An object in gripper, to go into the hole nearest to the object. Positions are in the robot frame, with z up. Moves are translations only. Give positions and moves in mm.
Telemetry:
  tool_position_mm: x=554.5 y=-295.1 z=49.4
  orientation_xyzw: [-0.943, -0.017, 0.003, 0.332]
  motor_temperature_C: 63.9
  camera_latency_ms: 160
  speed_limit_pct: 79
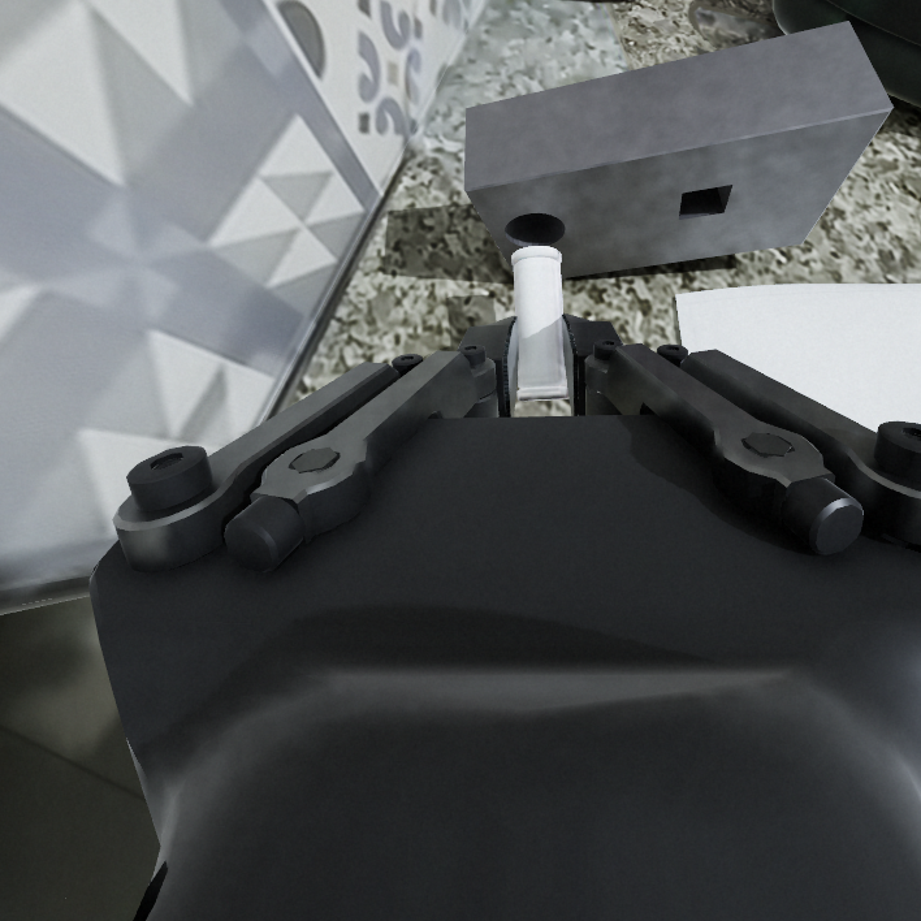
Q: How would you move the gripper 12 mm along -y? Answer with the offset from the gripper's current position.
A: x=0.0 y=-12.0 z=0.0
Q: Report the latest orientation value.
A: [-0.943, -0.017, 0.003, 0.332]
